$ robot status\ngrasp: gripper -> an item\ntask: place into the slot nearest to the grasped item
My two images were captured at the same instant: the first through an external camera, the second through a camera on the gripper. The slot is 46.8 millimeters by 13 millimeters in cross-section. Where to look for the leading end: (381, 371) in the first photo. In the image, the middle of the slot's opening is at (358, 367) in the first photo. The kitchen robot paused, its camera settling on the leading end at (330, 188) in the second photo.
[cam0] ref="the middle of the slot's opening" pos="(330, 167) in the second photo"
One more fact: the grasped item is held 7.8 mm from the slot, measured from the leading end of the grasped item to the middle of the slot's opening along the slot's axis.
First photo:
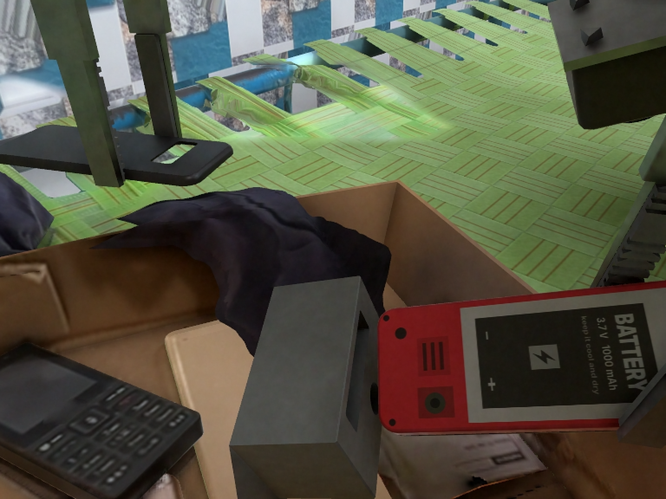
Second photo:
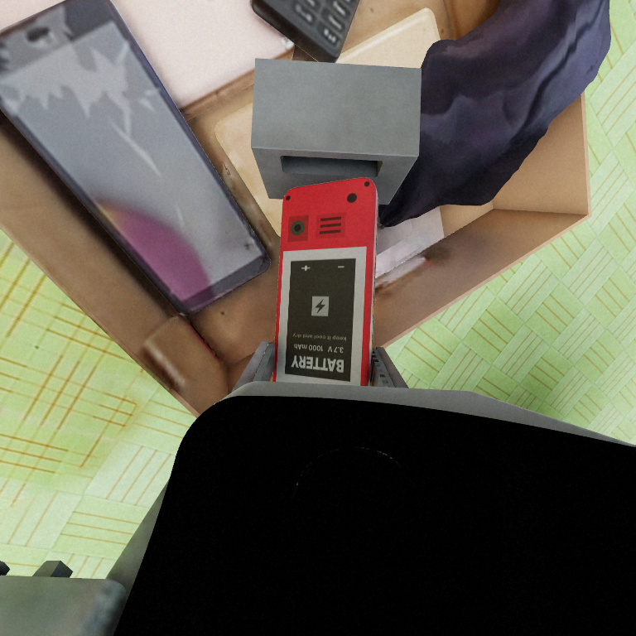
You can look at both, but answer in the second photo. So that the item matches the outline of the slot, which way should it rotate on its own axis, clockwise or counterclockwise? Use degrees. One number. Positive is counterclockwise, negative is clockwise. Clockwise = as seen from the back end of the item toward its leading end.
-21

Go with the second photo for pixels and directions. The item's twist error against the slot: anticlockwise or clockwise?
The twist error is anticlockwise.

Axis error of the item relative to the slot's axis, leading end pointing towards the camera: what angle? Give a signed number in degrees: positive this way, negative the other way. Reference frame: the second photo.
0

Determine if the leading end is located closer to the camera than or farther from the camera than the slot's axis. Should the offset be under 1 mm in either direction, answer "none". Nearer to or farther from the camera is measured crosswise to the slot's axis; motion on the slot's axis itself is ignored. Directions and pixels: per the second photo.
Farther

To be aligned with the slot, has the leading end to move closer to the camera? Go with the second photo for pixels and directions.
Yes

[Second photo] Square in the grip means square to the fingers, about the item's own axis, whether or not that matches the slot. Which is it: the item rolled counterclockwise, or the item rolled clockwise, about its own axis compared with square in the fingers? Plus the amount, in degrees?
Counterclockwise, 20 deg

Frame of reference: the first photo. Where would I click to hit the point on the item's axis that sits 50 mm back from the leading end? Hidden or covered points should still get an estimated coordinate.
(519, 362)

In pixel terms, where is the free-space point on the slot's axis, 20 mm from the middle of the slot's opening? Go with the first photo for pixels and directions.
(410, 363)

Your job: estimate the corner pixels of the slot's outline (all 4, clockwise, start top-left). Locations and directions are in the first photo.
(360, 308), (369, 328), (356, 433), (345, 415)

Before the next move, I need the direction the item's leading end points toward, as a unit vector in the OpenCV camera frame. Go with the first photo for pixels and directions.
[-0.93, 0.14, 0.34]

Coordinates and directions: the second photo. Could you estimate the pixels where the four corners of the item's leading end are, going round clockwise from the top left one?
(287, 187), (370, 174), (373, 189), (297, 199)

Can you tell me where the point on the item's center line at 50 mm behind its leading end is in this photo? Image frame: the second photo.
(325, 289)

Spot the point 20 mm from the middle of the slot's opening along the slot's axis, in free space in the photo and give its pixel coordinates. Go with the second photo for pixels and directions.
(329, 208)

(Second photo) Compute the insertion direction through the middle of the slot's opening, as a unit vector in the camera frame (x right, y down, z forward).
[0.04, -1.00, 0.03]

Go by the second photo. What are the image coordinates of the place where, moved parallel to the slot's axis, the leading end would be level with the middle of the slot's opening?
(330, 172)

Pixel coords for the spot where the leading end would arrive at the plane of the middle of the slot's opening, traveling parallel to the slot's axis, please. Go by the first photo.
(361, 373)

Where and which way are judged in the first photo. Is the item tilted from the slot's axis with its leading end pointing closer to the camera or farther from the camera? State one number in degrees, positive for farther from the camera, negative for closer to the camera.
1
